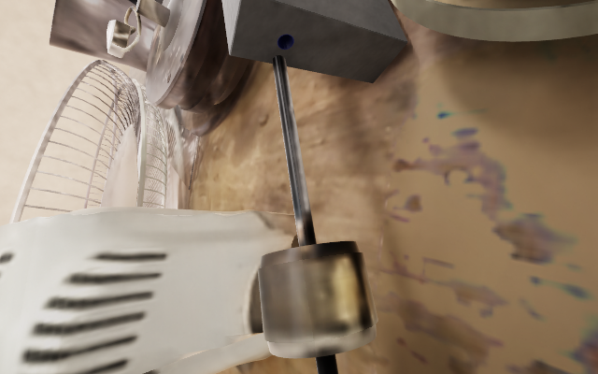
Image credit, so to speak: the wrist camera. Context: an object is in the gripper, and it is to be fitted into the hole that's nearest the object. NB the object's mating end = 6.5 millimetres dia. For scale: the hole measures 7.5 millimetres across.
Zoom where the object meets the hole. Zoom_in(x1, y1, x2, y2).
zoom_in(220, 20, 330, 130)
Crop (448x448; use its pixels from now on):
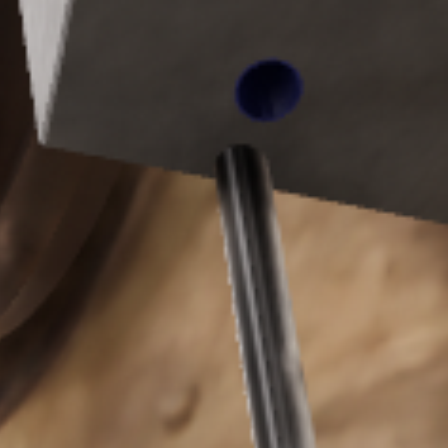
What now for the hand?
Swing the object's back end 3° right, pivoting on its leading end. Move the object 5.3 mm right and 3.7 mm towards the camera. Then guide it straight in.
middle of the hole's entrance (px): (268, 91)
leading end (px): (239, 161)
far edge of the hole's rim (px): (274, 118)
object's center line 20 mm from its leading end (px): (261, 296)
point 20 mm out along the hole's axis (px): (300, 219)
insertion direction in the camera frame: [-0.20, -0.92, 0.35]
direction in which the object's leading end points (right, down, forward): [-0.15, -0.93, 0.33]
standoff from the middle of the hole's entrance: 5.4 mm
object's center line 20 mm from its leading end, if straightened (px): (269, 292)
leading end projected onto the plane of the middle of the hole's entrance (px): (232, 129)
